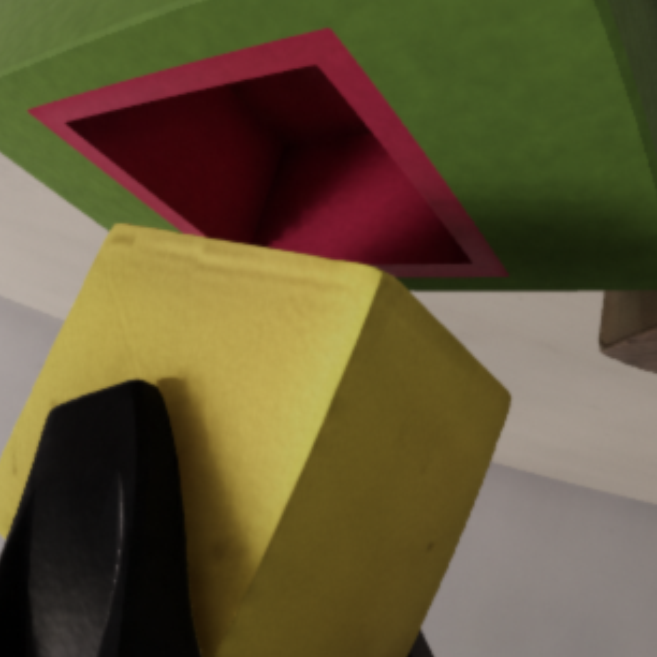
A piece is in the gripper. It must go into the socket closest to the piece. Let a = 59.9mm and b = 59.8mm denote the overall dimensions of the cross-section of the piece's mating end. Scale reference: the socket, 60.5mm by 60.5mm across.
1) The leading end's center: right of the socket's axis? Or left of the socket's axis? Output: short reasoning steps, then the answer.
Leading end at [321, 313], socket at [269, 192]
Gap along the axis ≈ 18.9 mm
Pushed straight in, it lands at [346, 224]
Its miss has a component of 83.4 px right
Scale that way ≈ 5.18 px/mm
Offset = 83.4 / 5.18 = 16.1 mm
Final answer: right

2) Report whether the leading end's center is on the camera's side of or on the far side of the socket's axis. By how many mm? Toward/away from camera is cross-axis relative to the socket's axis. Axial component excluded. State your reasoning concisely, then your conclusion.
Leading end at [321, 313], socket at [269, 192]
Gap along the axis ≈ 18.9 mm
Pushed straight in, it lands at [346, 224]
Its miss has a component of 8.1 px away from the camera
Scale that way ≈ 2.3 px/mm
Offset = 8.1 / 2.3 = 3.5 mm
Final answer: far side, 3.5 mm

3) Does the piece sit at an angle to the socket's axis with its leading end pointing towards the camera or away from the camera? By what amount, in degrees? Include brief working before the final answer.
If it were straight, the piece would be seen about 71° from end-on
It's seen about 78° from end-on
Its tail end leans 78 - 71 = 7° away from the camera, so its leading end points towards the camera
Final answer: towards, 7 deg

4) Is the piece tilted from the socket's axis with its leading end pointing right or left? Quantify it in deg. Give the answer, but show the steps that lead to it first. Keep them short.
Leading end at [321, 313]
50 mm back along its center line: [211, 563]
If it were straight, that would be at [237, 577]
The difference has a component of 27.5 px left
At about 5.77 px/mm, that's 27.5 / 5.77 = 4.8 mm
Its tail end leans asin(4.8 / 50) = 6° that way, so its leading end points right
Final answer: right, 6 deg
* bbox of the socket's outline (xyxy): [63, 62, 474, 265]
